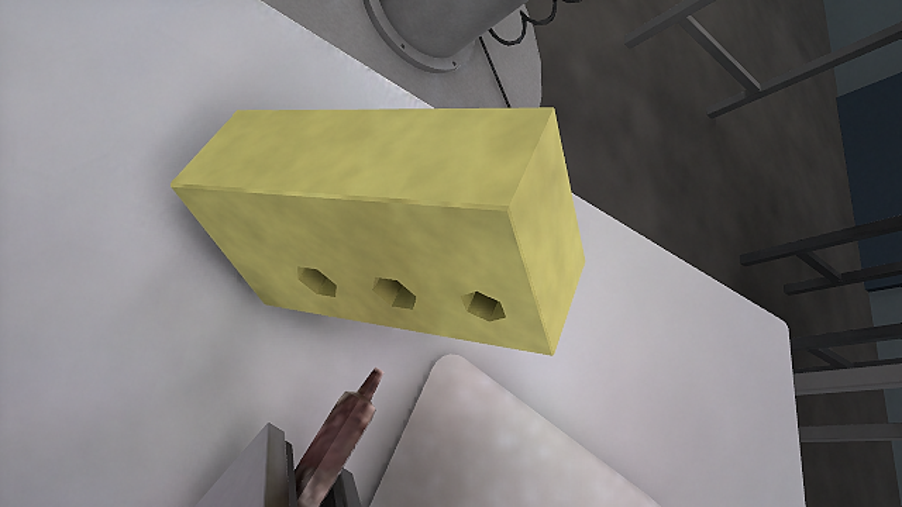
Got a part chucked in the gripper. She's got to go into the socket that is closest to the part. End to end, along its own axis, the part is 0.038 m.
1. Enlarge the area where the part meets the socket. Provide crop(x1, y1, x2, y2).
crop(220, 230, 490, 500)
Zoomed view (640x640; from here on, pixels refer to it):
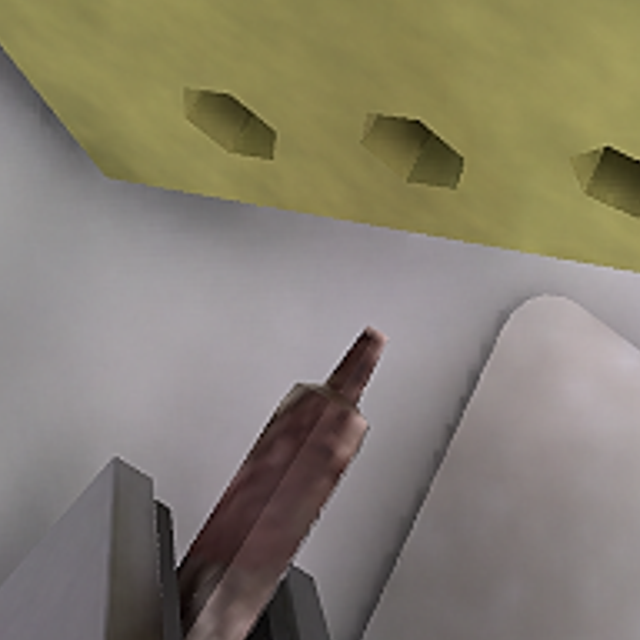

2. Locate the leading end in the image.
(378, 332)

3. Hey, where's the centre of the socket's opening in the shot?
(412, 151)

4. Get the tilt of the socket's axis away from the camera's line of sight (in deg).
61

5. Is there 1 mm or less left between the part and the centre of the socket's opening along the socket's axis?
no

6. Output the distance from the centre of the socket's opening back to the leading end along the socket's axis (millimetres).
17

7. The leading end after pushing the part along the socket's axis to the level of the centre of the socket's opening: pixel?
(458, 176)

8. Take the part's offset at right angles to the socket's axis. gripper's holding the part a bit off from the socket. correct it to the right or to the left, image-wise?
to the left

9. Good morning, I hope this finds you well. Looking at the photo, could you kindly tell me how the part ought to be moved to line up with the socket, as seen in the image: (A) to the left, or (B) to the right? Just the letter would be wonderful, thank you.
A

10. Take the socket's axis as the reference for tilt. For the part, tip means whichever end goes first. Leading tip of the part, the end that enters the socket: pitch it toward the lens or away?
Away

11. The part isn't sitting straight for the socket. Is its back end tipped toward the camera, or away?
Away
